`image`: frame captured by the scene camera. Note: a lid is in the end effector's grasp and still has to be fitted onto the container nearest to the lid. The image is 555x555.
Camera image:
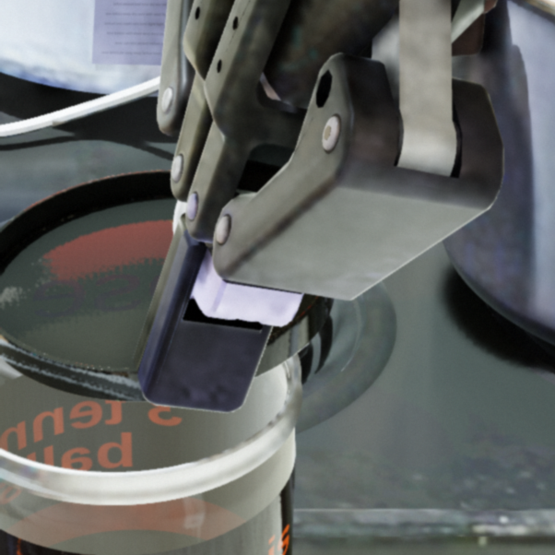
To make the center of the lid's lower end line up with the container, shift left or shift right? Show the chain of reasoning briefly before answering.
Leading end at (158, 293), container at (122, 368)
Gap along the axis ≈ 9.1 mm
Pushed straight on, it lands at (158, 329)
Its miss has a component of 37.2 px right
Scale that way ≈ 4.68 px/mm
Offset = 37.2 / 4.68 = 7.9 mm
Answer: Left
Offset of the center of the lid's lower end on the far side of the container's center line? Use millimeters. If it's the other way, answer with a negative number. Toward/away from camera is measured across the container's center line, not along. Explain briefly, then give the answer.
Leading end at (158, 293), container at (122, 368)
Gap along the axis ≈ 9.1 mm
Pushed straight on, it lands at (158, 329)
Its miss has a component of 38.3 px away from the camera
Scale that way ≈ 2.56 px/mm
Offset = 38.3 / 2.56 = 15.0 mm
Answer: 15.0
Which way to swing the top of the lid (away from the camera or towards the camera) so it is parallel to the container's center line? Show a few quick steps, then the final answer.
If it were straight, the lid would be seen about 58° from end-on
It's seen about 55° from end-on
Its top leans 58 - 55 = 3° towards the camera, so its leading end points away from the camera
Answer: Away
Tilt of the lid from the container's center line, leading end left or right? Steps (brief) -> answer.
Leading end at (158, 293)
10 mm back along its center line: (154, 255)
If it were straight, that would be at (157, 253)
The difference has a component of 3.4 px left
At about 4.72 px/mm, that's 3.4 / 4.72 = 0.7 mm
Its top leans asin(0.7 / 10) = 4° that way, so its leading end points right
Answer: Right
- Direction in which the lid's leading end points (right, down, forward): [0.02, 0.80, 0.60]
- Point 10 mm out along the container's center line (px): (121, 328)
